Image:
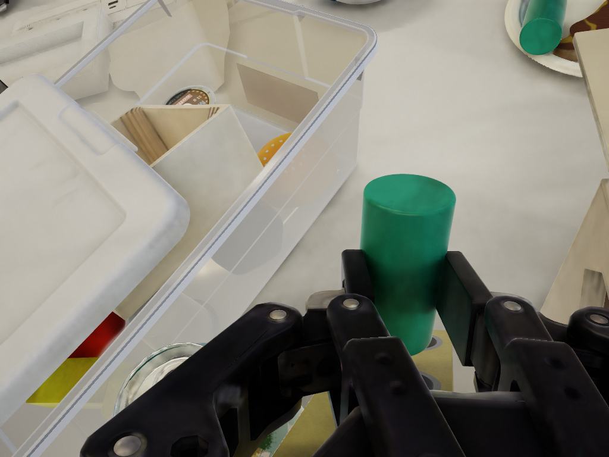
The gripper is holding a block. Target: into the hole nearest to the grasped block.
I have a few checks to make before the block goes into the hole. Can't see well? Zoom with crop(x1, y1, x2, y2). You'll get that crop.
crop(260, 110, 590, 440)
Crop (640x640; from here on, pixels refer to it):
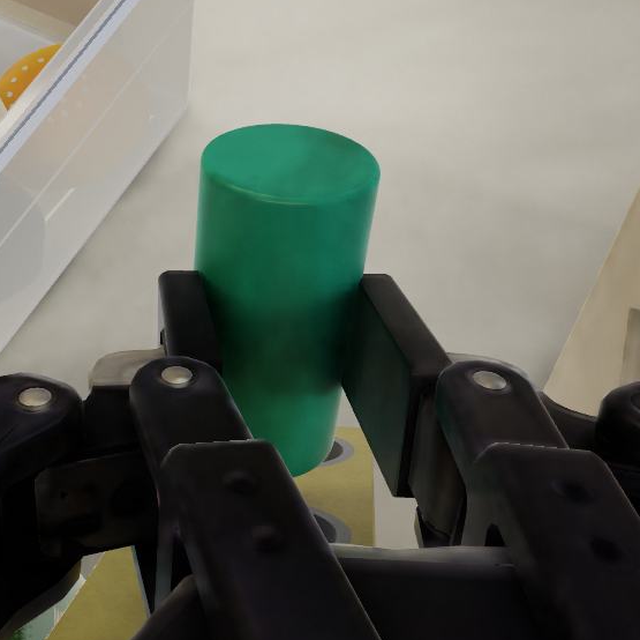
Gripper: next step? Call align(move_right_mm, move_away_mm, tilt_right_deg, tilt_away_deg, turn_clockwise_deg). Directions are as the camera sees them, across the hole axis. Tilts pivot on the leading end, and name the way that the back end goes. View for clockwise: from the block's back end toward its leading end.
align(-0.7, -5.3, -6, 27, 0)
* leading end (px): [257, 428]
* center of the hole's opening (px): [256, 529]
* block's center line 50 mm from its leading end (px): [282, 208]
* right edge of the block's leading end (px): [333, 435]
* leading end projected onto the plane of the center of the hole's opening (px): [259, 520]
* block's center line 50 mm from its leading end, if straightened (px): [252, 176]
